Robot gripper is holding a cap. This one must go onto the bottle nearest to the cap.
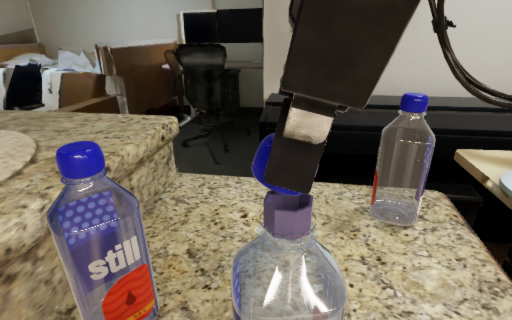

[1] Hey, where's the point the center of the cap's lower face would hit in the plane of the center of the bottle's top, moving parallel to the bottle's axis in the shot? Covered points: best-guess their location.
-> [278, 195]
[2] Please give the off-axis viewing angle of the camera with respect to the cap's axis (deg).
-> 65°
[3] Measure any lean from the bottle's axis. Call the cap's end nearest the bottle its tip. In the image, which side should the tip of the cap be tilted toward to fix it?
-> Right
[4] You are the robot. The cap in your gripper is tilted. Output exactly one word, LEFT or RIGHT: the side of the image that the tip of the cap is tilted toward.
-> LEFT
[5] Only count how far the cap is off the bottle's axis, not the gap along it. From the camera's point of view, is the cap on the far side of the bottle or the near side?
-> The far side
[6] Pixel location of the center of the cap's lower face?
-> [278, 178]
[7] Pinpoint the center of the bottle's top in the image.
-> [288, 198]
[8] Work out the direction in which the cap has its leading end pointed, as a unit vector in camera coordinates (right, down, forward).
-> [-0.33, 0.86, 0.40]
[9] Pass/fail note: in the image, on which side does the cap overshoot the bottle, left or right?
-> Left
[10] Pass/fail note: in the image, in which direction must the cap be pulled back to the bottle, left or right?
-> Right
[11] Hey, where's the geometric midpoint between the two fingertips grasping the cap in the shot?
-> [287, 168]
